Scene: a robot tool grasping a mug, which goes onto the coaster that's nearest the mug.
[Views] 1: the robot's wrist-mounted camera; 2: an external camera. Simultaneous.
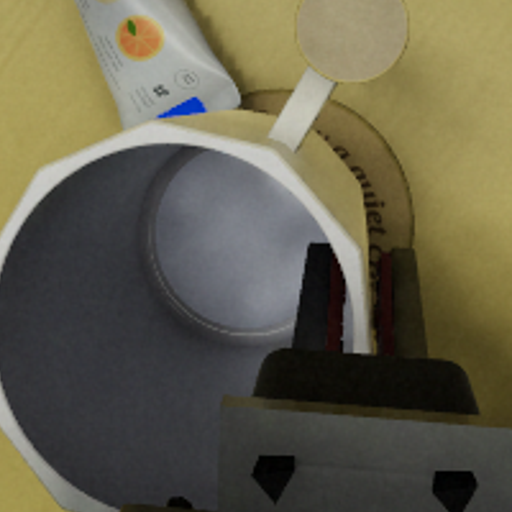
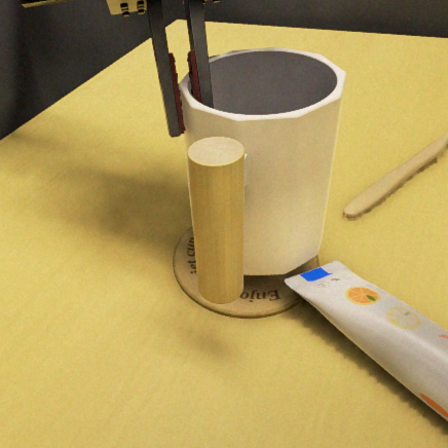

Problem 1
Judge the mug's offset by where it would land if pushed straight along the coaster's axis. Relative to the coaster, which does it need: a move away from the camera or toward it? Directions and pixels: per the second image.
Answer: toward
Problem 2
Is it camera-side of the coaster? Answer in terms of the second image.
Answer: No.
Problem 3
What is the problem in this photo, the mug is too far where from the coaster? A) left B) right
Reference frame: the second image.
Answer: B
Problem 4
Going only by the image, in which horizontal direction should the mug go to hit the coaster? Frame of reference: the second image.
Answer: Leftward
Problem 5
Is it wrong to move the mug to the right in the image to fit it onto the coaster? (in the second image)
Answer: Yes
